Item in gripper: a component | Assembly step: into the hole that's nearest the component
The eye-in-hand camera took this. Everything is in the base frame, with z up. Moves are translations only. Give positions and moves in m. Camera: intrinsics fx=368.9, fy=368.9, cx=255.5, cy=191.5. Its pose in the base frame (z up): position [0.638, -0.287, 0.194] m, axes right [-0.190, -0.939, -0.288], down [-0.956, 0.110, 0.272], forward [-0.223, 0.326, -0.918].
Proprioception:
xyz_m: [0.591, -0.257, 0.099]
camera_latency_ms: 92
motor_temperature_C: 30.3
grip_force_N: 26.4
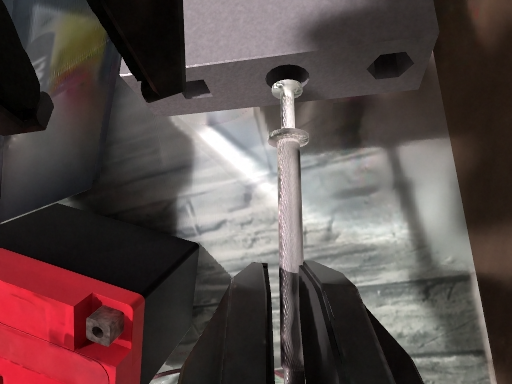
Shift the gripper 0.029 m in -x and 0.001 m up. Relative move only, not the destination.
[-0.029, 0.000, 0.001]
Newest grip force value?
26.4 N
